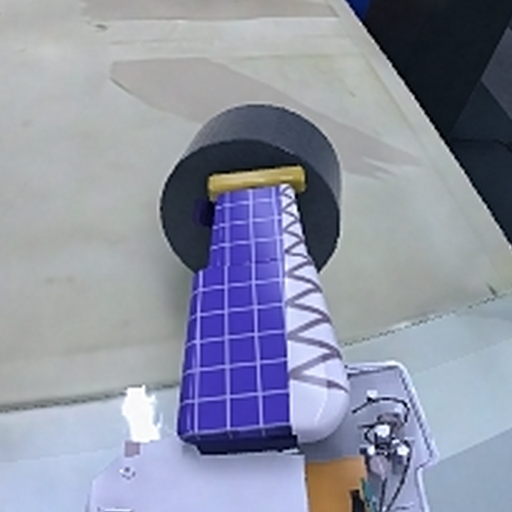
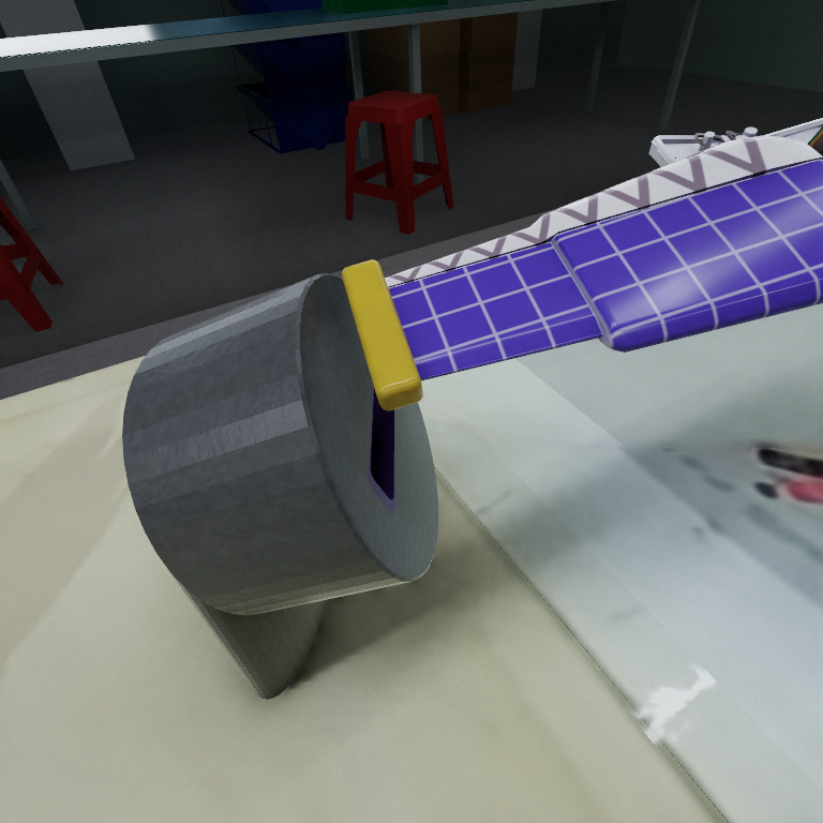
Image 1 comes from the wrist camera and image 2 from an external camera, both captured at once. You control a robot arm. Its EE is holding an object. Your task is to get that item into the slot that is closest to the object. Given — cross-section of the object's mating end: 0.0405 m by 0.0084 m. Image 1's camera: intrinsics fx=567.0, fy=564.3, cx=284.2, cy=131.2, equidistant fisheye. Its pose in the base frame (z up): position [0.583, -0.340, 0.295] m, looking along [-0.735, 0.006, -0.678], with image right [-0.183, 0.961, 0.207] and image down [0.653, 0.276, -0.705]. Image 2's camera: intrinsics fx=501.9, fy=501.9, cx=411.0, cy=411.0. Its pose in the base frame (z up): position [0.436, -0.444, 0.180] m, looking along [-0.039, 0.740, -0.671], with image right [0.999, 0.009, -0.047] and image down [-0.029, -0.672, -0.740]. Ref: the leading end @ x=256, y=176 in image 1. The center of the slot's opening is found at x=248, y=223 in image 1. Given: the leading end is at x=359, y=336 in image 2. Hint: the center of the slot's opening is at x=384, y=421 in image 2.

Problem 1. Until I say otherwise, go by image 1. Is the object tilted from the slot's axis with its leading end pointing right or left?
left
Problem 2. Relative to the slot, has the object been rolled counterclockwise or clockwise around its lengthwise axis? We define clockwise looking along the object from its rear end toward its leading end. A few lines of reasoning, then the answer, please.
Across its leading end, its midline runs from x=209, y=181 to x=302, y=171
Matched to the slot, that would run from x=209, y=171 to x=301, y=180
So it's rolled about 15° counterclockwise
Final answer: counterclockwise
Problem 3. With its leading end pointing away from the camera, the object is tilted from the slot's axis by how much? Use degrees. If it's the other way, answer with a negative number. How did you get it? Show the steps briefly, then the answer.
Leading end at x=256, y=176
50 mm back along its center line: x=261, y=264
If it were straight, that would be at x=235, y=238
The difference has a component of 21.3 px away from the camera
At about 2.27 px/mm, that's 21.3 / 2.27 = 9.4 mm
Its rear end leans asin(9.4 / 50) = 11° that way, so its leading end points towards the camera
Final answer: -11
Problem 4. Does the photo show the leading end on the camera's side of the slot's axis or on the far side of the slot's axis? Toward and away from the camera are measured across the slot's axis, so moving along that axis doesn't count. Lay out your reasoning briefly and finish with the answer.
Image 1: leading end at x=256, y=176, slot at x=248, y=223
Image 2: leading end at x=359, y=336, slot at x=384, y=421
Let g be the gap along the axis, d the offset away from image 1's camera, and s the offset to the right in image 1
s ≈ -2.9 mm
In image 1 it looks -20.3 mm out along the axis: 0.53 g + 0.85 d + 0.01 s = -20.3
In image 2 it looks 0.4 mm out along the axis: 0.95 g + 0.2 d + 0.26 s = 0.4
Solving: g = 7.2 mm, d = -28.3 mm
Final answer: camera's side
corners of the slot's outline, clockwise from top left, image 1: x=202, y=200, x=299, y=221, x=293, y=245, x=198, y=224
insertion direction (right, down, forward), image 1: [0.10, -0.36, 0.93]
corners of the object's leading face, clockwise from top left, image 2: x=338, y=266, x=346, y=289, x=383, y=416, x=376, y=396
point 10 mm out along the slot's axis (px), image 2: x=417, y=411
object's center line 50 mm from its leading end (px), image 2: x=561, y=275
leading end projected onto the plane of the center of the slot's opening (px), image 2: x=332, y=347
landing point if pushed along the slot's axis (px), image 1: x=258, y=169
